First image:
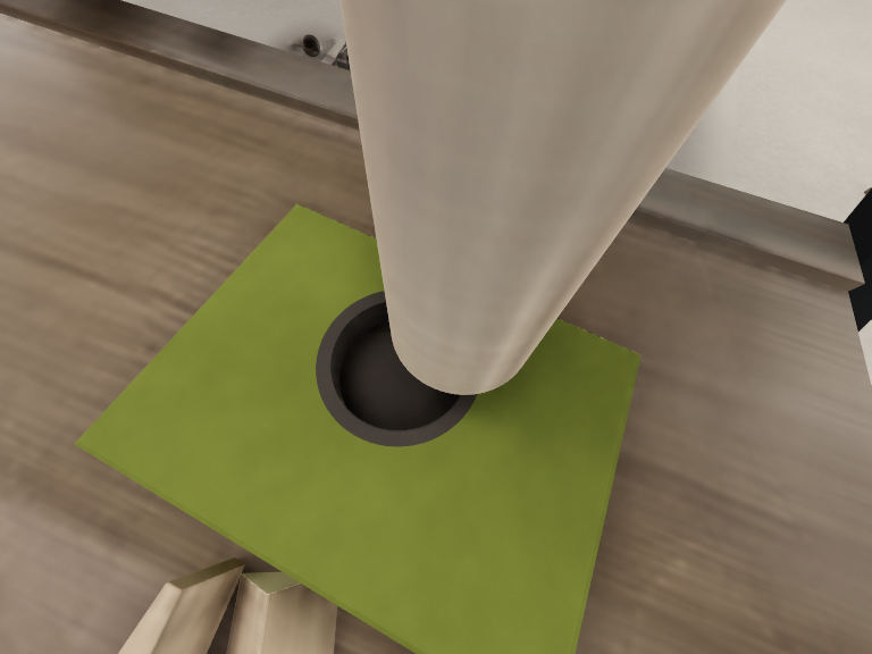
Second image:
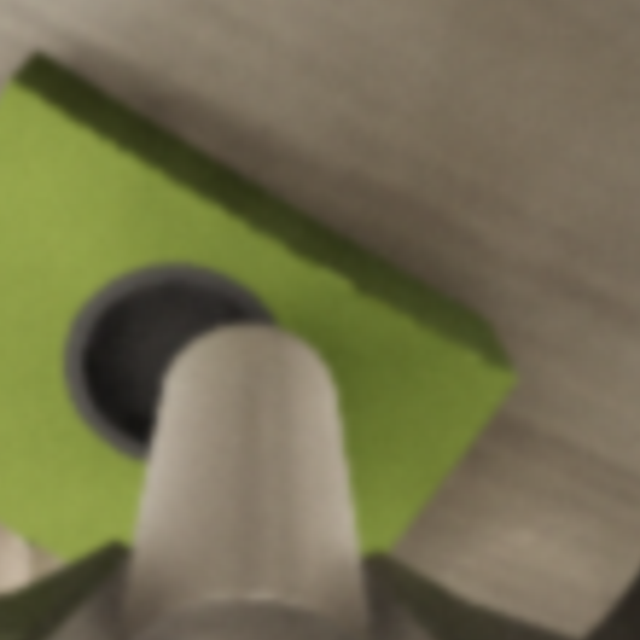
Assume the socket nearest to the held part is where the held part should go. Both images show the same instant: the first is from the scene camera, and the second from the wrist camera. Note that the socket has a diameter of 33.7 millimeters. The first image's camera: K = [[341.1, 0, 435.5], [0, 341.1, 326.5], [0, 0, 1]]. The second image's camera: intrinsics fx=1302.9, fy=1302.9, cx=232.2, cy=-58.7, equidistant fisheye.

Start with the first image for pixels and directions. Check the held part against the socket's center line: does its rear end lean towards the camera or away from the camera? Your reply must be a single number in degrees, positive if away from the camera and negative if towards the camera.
2.6
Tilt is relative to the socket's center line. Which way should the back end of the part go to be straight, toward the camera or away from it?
Toward the camera, by 2.6°.
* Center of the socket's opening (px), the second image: (175, 368)
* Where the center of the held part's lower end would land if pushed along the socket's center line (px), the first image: (452, 354)
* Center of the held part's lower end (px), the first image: (461, 327)
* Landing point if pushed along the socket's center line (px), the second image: (248, 366)
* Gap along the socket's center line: 16 mm
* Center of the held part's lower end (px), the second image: (248, 403)
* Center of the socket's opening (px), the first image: (400, 359)
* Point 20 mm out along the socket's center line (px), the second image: (170, 415)
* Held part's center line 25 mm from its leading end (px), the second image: (247, 465)
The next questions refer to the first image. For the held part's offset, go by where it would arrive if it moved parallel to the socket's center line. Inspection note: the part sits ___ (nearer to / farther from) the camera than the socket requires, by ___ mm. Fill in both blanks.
Farther from, 3 mm
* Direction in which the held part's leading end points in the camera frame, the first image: [-0.05, 0.47, 0.88]
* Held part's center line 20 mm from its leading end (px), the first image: (475, 267)
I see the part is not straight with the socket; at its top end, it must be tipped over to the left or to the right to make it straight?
It must be tipped to the right.
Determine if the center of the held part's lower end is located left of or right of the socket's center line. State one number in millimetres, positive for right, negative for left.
13
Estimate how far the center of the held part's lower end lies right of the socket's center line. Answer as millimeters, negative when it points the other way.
13
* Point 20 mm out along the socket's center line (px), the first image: (398, 324)
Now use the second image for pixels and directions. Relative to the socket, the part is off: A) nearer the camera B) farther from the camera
A
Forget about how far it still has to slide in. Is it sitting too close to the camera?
Yes
